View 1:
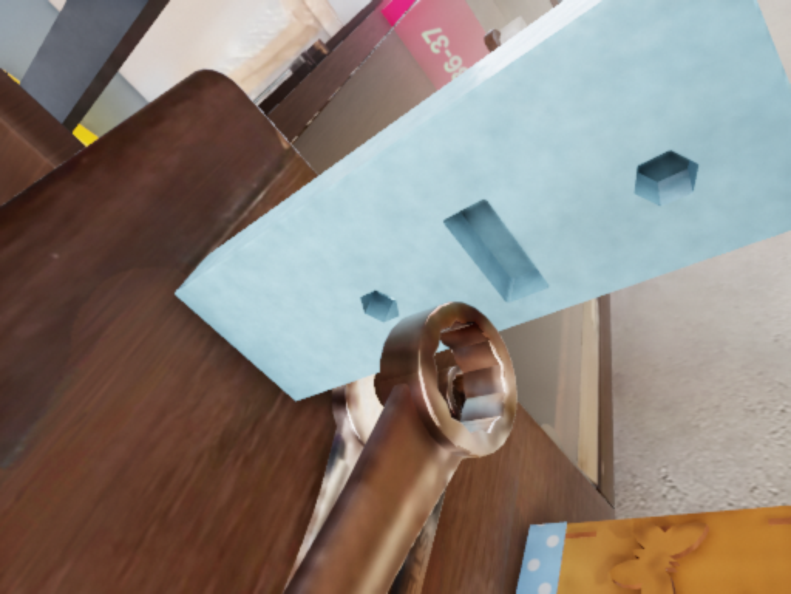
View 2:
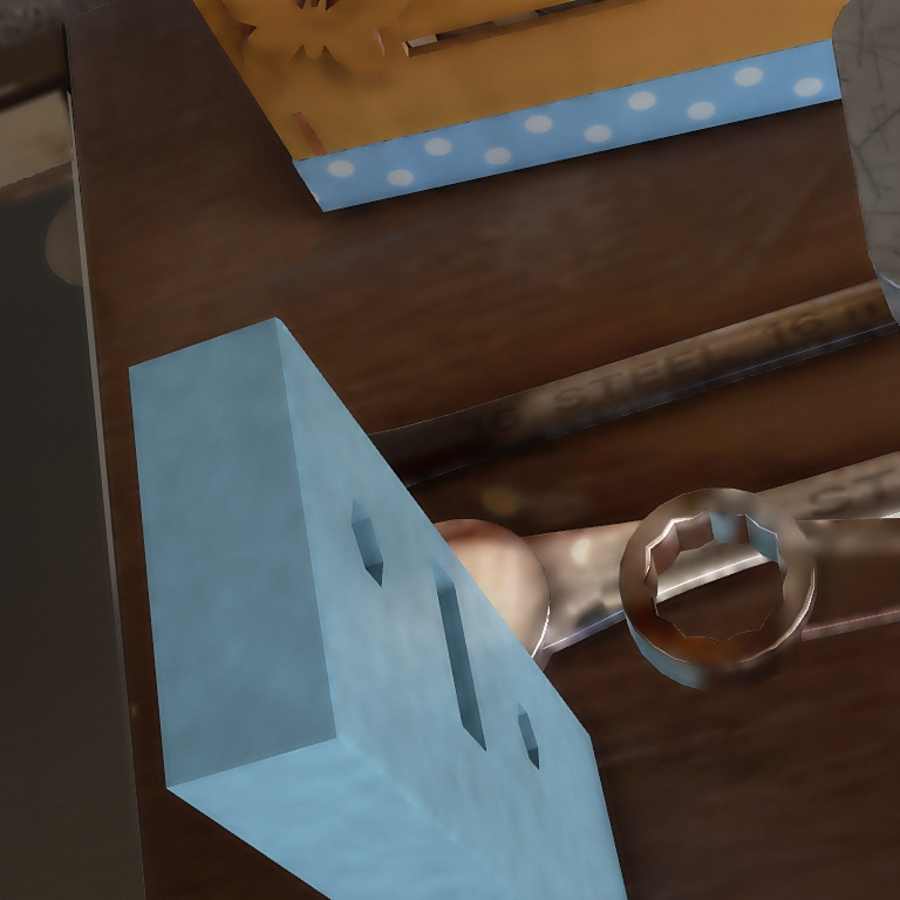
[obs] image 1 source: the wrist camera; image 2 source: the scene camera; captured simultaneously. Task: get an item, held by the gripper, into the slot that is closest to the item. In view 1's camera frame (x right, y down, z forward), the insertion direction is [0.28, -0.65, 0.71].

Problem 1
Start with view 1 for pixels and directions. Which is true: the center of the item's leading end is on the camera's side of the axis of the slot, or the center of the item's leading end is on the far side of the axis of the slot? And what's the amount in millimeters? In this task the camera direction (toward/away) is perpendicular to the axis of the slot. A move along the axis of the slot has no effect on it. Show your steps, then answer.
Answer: View 1: leading end at [476, 333], slot at [496, 254]
View 2: leading end at [622, 599], slot at [458, 651]
Let g be the gap along the axis, d the offset away from view 1's camera, and s the offset to the right in view 1
s ≈ -0.2 mm
In view 1 it looks 17.6 mm out along the axis: 0.61 g + 0.79 d = 17.6
In view 2 it looks 26.6 mm out along the axis: 0.98 g + 0.19 d - 0.07 s = 26.6
Solving: g = 26.8 mm, d = 1.6 mm
=> Far side, 1.6 mm
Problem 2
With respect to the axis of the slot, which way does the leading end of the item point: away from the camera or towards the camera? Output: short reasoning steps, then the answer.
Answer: If it were straight, the item would be seen about 46° from end-on
It's seen about 44° from end-on
Its rear end leans 46 - 44 = 2° towards the camera, so its leading end points away from the camera
=> Away
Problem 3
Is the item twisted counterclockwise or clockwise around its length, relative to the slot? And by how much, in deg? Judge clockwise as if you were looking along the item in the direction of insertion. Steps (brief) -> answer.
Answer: Across its leading end, its midline runs from [461, 311] to [491, 355]
Matched to the slot, that would run from [461, 311] to [491, 355]
So it's rolled about 0°
=> 0°
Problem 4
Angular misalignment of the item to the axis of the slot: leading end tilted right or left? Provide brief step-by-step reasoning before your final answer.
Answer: Leading end at [476, 333]
50 mm back along its center line: [367, 536]
If it were straight, that would be at [420, 565]
The difference has a component of 58.3 px left
At about 6.64 px/mm, that's 58.3 / 6.64 = 8.8 mm
Its rear end leans asin(8.8 / 50) = 10° that way, so its leading end points right
=> Right
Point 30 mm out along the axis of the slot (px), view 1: [476, 339]
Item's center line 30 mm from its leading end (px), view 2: [818, 577]
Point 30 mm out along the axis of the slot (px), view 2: [641, 596]
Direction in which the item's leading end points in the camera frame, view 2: [-0.98, 0.13, 0.17]
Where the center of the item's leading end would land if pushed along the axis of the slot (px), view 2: [459, 648]
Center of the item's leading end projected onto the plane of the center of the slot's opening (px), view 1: [494, 259]
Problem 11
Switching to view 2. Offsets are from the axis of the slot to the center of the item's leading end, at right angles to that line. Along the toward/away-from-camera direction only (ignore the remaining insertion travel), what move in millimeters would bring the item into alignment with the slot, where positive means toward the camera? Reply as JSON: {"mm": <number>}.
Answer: {"mm": 1.6}
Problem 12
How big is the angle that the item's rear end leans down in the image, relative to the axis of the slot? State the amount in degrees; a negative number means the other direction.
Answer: 10
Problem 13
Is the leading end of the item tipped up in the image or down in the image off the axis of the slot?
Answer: Up
